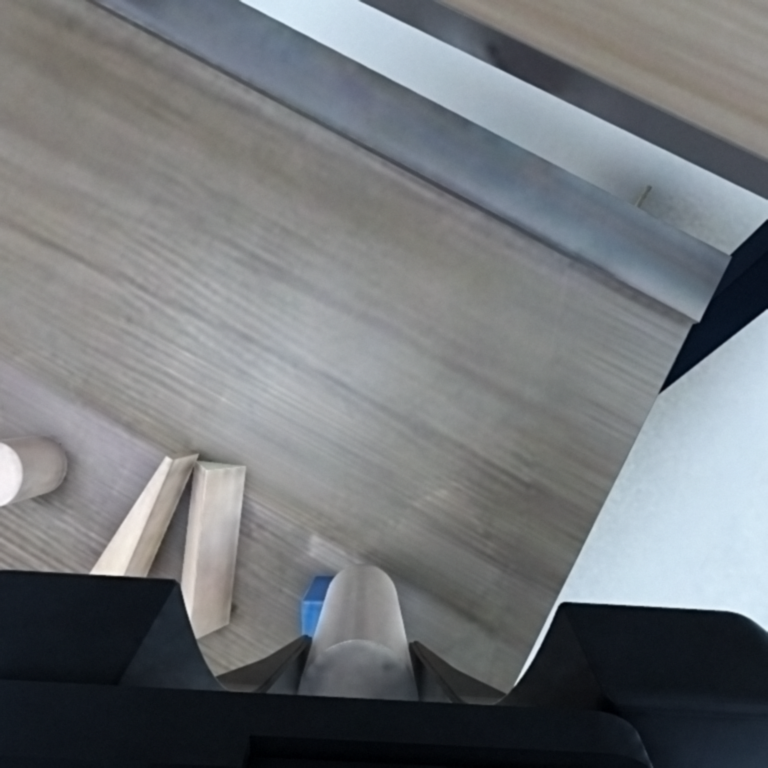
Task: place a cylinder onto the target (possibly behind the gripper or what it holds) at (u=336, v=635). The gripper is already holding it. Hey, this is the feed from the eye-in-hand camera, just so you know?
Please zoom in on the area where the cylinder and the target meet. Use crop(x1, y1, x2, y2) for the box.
crop(180, 428, 520, 768)
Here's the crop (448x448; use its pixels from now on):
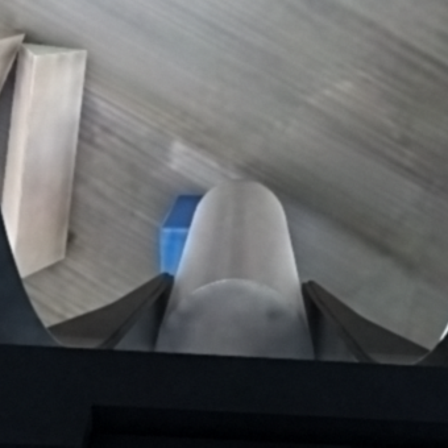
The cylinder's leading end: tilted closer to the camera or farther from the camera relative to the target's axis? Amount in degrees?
8° farther
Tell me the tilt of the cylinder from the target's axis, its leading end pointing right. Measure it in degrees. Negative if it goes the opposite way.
-3
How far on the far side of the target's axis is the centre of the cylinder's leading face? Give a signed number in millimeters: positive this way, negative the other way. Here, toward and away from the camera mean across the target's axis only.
-18.8
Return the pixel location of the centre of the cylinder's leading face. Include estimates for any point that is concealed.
(239,227)
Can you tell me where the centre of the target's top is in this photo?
(205,273)
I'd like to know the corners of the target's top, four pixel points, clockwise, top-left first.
(159,227), (251,228), (252,320), (159,319)
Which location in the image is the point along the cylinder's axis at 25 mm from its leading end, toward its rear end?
(238,253)
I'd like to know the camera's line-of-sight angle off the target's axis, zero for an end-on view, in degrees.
26
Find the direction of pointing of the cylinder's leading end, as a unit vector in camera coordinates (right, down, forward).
[-0.03, 0.14, 0.99]
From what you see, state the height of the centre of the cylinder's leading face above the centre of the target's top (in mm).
4.7
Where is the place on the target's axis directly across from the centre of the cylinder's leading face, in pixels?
(203,280)
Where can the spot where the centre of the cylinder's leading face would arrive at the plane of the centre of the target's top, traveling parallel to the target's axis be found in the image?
(240,221)
